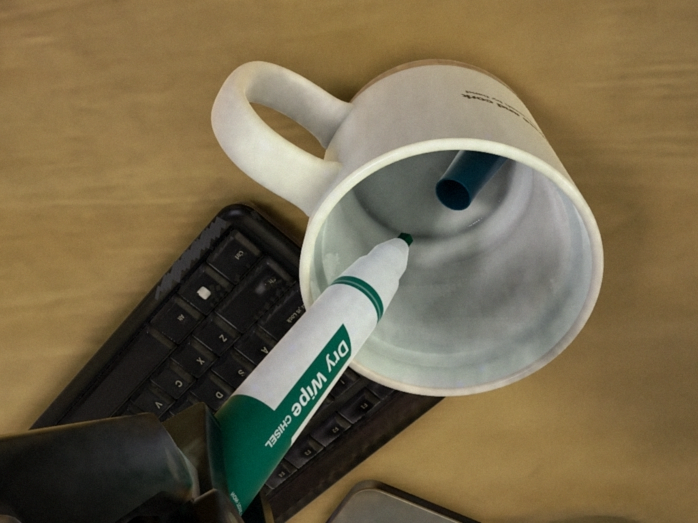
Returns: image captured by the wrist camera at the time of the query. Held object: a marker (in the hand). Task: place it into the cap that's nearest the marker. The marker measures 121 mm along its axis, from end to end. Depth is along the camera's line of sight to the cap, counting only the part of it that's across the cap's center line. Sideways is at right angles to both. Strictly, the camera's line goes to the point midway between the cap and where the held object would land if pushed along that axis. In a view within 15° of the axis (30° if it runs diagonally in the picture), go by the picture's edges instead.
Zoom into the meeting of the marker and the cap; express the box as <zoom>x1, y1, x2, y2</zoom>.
<zoom>320, 90, 520, 290</zoom>
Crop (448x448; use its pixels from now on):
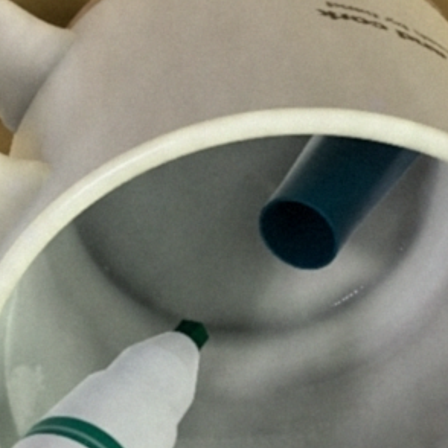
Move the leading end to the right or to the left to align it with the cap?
right
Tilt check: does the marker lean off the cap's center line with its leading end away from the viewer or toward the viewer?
away
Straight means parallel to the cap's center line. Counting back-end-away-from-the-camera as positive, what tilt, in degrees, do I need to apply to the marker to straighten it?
8 degrees
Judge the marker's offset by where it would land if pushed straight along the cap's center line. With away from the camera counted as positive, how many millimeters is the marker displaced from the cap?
-6 mm
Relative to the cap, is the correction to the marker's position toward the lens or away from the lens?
Away from the lens
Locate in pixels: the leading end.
(194,324)
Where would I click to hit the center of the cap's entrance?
(298,234)
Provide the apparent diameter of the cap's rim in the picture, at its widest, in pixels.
79 px
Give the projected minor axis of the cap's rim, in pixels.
58 px
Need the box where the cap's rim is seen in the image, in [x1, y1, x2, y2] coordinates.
[262, 200, 334, 266]
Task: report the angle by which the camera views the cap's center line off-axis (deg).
43°
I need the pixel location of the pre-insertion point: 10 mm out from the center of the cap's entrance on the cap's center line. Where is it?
(271,268)
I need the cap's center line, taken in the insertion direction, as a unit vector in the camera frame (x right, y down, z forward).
[0.51, -0.61, 0.60]
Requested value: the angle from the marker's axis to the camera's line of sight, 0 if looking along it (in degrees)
41°
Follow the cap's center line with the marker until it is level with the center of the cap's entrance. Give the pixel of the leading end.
(293,198)
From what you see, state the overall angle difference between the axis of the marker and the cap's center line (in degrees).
8°
